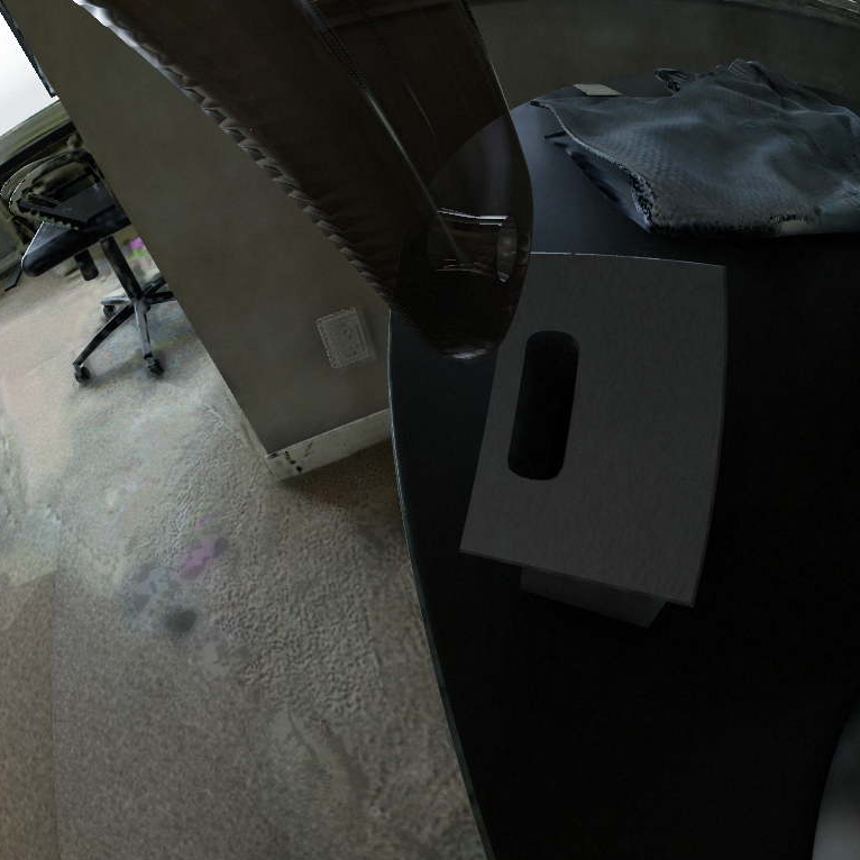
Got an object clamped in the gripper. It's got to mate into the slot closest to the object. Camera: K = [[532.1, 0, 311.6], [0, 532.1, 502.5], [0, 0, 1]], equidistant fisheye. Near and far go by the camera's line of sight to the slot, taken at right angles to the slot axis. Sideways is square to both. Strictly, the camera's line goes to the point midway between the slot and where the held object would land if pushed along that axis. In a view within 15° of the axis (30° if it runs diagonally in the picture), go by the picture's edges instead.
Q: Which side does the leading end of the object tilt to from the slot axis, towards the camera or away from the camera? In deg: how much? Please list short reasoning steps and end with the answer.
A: If it were straight, the object would be seen about 33° from end-on
It's seen about 30° from end-on
Its back end leans 33 - 30 = 3° towards the camera, so its leading end points away from the camera
Final answer: 3° away
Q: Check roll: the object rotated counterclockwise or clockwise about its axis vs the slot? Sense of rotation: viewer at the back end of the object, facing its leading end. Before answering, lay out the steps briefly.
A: Across its leading end, its midline runs from (470, 287) to (523, 297)
Matched to the slot, that would run from (469, 290) to (524, 293)
So it's rolled about 7° clockwise
Final answer: Clockwise
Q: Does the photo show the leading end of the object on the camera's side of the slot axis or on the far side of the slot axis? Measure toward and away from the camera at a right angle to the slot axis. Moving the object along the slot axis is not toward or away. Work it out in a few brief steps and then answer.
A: Leading end at (496, 291), slot at (544, 402)
Gap along the axis ≈ 31.8 mm
Pushed straight in, it lands at (549, 385)
Its miss has a component of 12.5 px away from the camera
Scale that way ≈ 5.86 px/mm
Offset = 12.5 / 5.86 = 2.1 mm
Final answer: Far side
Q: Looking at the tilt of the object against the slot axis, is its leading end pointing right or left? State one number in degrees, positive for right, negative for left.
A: -4
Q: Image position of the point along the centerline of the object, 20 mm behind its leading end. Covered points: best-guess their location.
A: (442, 179)
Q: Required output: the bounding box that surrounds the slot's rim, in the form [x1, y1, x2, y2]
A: [504, 328, 581, 484]
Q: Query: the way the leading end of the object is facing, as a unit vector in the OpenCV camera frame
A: [0.50, 0.10, 0.86]
